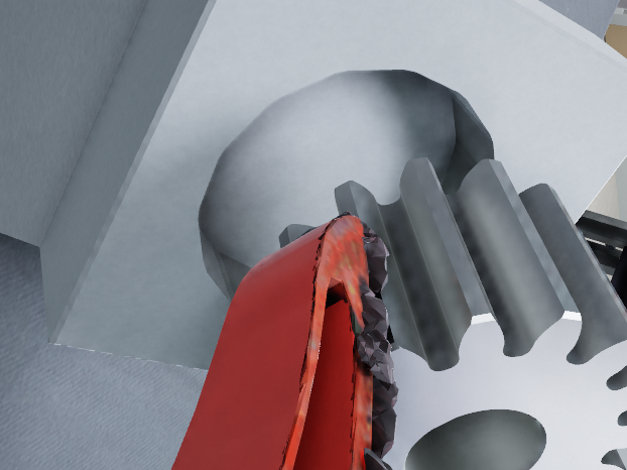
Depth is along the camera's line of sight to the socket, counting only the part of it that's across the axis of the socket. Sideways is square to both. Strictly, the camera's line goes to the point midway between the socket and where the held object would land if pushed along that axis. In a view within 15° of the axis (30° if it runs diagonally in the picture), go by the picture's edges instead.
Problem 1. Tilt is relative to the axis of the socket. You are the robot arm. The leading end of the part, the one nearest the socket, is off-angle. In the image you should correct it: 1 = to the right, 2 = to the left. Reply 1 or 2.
2

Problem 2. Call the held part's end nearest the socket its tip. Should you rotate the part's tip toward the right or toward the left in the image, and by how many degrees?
Toward the left, 9°

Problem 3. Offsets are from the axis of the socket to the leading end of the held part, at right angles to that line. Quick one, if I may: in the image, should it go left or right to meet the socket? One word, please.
left
